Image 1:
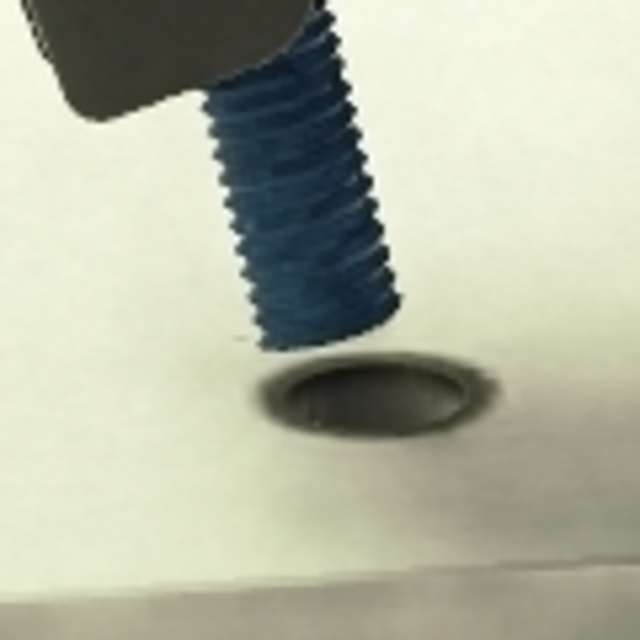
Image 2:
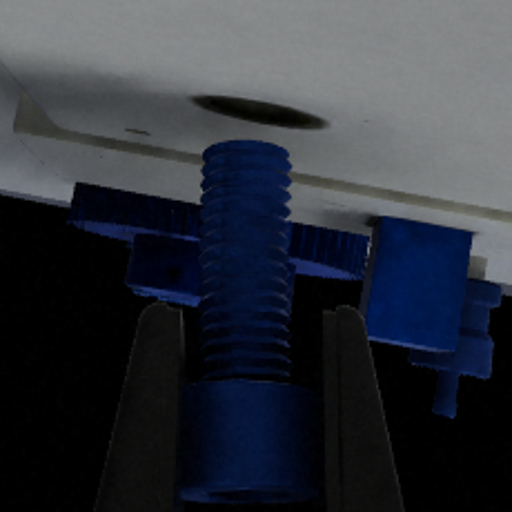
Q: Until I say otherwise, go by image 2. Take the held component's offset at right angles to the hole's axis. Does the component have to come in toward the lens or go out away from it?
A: out
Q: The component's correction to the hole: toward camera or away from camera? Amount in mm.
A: Away from camera, 2.4 mm.
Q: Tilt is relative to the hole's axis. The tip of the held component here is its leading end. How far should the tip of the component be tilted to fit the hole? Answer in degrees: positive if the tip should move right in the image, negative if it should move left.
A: +10°
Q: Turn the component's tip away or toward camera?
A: toward
